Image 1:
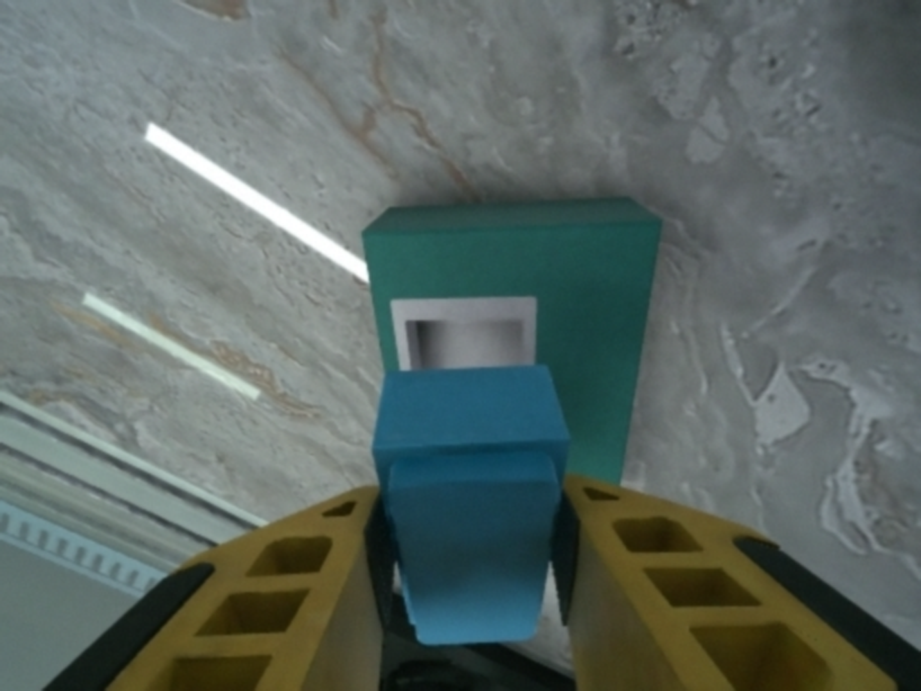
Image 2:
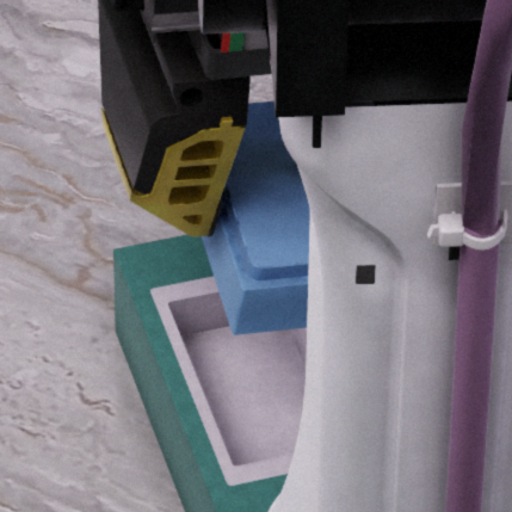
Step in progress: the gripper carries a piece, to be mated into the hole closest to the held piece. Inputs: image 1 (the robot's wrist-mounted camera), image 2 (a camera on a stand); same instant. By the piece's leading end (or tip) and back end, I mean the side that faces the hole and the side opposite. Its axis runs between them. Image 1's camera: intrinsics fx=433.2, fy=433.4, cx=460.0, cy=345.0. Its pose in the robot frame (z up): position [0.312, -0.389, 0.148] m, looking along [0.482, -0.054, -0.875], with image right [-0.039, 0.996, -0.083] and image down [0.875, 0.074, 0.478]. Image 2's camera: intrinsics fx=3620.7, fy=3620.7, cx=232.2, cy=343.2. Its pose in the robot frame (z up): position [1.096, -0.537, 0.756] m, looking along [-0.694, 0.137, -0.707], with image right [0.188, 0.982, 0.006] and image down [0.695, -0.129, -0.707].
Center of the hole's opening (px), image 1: [469, 412]
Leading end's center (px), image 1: [469, 473]
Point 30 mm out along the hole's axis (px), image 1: [461, 481]
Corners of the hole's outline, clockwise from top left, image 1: [404, 320], [523, 318], [521, 487], [426, 485]
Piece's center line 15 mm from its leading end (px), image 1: [472, 532]
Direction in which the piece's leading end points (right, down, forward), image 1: [-0.03, -0.58, 0.81]
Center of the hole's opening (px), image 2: [259, 370]
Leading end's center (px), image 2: [259, 241]
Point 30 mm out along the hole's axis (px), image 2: [260, 293]
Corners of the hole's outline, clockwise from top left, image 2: [167, 302], [283, 278], [354, 441], [233, 466]
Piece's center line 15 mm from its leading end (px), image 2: [267, 204]
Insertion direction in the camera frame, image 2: [-0.01, 0.71, 0.71]
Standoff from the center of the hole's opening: 3.9 cm
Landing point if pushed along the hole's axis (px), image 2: [258, 340]
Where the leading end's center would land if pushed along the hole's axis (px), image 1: [477, 382]
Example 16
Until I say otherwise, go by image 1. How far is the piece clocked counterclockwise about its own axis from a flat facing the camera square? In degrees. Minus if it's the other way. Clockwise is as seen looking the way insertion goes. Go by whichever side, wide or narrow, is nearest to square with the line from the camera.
-1
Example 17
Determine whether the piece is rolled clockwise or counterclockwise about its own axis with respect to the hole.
Clockwise
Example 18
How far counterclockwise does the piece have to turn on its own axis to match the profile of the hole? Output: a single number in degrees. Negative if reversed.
+2
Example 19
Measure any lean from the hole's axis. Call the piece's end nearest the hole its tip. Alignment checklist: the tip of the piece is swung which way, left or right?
left
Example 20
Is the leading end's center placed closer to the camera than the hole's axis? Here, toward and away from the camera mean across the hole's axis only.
Yes
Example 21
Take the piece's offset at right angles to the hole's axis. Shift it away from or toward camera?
Away
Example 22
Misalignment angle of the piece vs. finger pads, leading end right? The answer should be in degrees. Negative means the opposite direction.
0
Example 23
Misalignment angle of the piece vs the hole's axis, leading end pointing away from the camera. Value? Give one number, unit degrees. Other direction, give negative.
-7
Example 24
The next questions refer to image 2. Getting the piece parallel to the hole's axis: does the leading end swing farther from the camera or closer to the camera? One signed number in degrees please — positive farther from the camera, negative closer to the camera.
-5
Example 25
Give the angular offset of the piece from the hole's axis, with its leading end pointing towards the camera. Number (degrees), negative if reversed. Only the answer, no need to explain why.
-5
